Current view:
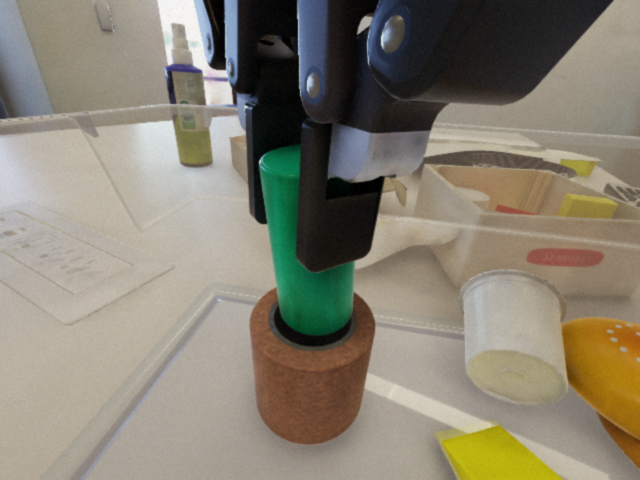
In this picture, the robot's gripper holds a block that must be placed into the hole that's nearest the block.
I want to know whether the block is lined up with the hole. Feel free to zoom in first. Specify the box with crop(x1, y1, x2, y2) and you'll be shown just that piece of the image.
crop(210, 210, 370, 370)
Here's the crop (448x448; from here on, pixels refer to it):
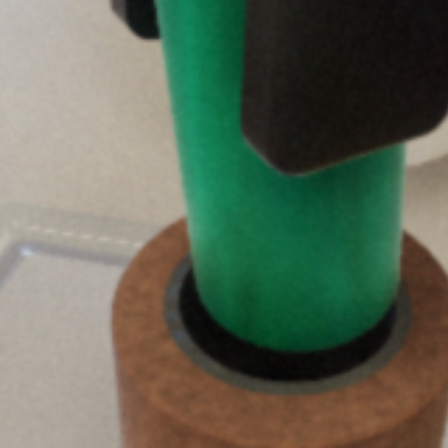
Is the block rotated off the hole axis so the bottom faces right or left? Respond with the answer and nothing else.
right
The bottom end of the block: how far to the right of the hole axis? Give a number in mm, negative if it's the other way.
+1.0
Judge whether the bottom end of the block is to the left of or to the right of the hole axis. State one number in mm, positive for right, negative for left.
+1.0
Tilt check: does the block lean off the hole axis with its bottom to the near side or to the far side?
far side
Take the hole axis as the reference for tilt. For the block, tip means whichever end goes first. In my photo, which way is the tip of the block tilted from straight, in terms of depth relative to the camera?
Away from the camera
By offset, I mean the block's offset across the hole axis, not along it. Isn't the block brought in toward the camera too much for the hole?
No
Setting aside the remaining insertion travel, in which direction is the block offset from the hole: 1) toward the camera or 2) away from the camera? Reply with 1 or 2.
2
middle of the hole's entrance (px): (288, 296)
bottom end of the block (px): (297, 272)
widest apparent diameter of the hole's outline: 218 px
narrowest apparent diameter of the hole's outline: 153 px
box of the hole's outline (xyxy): [179, 228, 396, 382]
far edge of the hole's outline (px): (292, 227)
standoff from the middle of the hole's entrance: 2.9 mm
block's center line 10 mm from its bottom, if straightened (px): (300, 215)
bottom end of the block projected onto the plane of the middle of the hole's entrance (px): (296, 288)
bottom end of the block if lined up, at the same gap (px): (289, 280)
